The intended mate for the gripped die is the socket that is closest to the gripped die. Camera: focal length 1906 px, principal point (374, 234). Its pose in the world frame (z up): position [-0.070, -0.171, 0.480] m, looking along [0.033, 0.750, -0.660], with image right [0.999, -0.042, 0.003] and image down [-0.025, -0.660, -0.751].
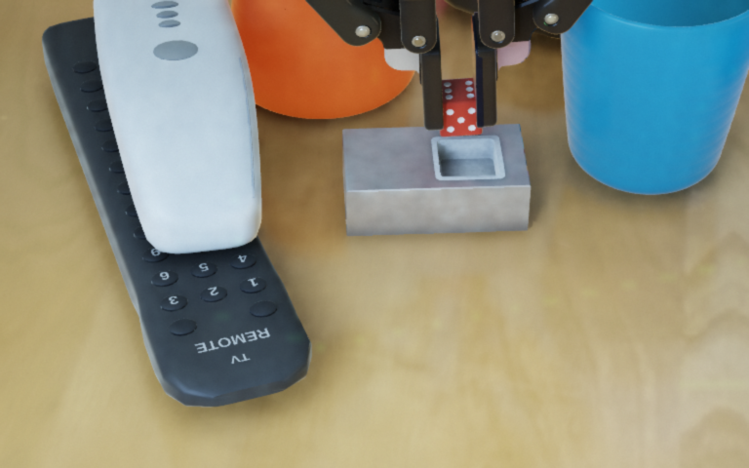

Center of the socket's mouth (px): (467, 157)
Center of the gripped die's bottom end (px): (459, 124)
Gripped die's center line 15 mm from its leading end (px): (458, 90)
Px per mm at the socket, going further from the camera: 1.7
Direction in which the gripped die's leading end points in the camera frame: [0.05, 0.76, 0.65]
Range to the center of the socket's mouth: 69.2 cm
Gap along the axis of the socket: 10.1 mm
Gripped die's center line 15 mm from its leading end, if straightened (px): (461, 91)
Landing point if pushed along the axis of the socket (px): (458, 146)
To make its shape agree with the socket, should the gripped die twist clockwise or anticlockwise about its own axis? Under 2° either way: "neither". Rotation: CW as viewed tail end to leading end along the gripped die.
neither
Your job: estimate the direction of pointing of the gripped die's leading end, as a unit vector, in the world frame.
[0.05, -0.01, -1.00]
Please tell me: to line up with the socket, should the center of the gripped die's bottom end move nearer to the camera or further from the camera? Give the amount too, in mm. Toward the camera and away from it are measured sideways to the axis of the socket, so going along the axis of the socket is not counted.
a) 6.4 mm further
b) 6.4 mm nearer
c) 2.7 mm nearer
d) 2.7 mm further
b
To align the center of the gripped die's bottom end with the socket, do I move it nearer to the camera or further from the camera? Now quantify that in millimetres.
Nearer, 6.4 mm
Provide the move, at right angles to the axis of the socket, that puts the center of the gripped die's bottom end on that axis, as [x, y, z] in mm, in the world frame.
[2.8, -6.7, 0.0]
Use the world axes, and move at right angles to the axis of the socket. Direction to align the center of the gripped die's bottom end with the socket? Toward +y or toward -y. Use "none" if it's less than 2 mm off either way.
-y
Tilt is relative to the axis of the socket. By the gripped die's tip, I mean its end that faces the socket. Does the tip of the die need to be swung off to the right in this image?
No.
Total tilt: 3°
